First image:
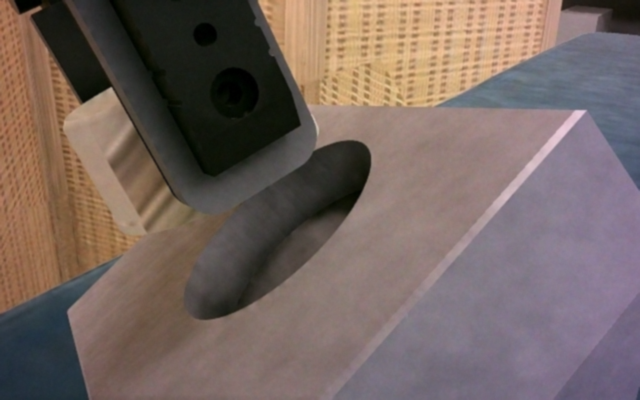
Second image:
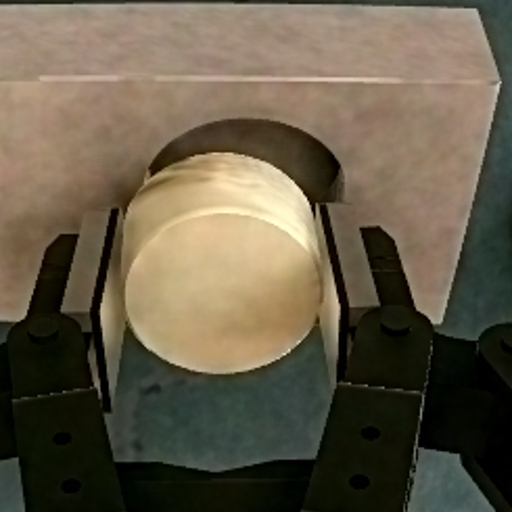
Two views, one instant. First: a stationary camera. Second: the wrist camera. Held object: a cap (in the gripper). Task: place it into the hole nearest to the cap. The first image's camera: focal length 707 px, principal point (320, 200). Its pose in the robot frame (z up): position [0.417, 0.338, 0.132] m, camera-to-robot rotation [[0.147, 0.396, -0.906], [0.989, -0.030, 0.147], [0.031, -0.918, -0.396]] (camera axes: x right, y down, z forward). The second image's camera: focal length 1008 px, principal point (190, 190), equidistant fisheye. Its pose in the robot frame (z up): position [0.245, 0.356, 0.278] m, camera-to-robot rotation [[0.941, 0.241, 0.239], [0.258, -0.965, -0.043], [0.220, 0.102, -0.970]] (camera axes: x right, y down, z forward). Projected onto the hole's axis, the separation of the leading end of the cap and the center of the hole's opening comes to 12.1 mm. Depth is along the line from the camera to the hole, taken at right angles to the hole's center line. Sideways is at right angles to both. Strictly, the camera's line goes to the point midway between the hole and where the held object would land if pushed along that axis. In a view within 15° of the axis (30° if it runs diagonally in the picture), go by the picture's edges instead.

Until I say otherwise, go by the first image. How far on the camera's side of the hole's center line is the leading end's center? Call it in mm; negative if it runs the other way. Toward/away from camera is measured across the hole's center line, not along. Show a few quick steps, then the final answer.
The first image: leading end at (218, 173), hole at (273, 224)
The second image: leading end at (219, 239), hole at (244, 196)
Let g be the gap along the axis, d the offset away from the first image's camera, and s the offset to the right in the first image
s ≈ -0.9 mm
In the first image it looks 13.1 mm out along the axis: 0.94 g + 0.35 d = 13.1
In the second image it looks -5.2 mm across the axis (right is positive): -0.99 d + 0.16 s = -5.2
Solving: g = 12.0 mm, d = 5.1 mm
=> -5.1

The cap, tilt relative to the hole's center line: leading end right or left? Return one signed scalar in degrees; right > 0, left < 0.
-15
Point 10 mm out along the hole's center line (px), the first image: (235, 184)
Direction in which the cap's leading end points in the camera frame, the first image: [0.41, 0.85, 0.34]
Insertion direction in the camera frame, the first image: [0.62, 0.69, 0.37]
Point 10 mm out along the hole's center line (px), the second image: (245, 231)
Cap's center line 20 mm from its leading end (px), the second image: (222, 297)
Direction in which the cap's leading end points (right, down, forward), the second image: [-0.01, -0.48, 0.87]
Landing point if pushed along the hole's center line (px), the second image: (219, 197)
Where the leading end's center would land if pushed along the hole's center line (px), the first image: (263, 220)
